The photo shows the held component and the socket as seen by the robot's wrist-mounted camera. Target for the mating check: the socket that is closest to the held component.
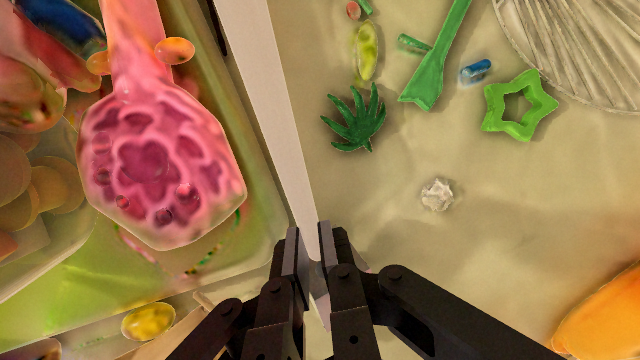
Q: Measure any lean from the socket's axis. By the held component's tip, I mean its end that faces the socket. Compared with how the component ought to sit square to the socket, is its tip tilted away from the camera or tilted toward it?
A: Toward it
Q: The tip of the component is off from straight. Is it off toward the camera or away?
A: toward
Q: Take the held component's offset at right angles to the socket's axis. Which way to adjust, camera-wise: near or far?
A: Far.
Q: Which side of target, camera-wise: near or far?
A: Near.
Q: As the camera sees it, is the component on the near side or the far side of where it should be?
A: the near side
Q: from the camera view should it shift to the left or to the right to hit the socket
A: to the right
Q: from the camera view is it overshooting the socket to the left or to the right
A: to the left
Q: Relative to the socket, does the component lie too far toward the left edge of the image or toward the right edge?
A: It lies too far toward the left edge.
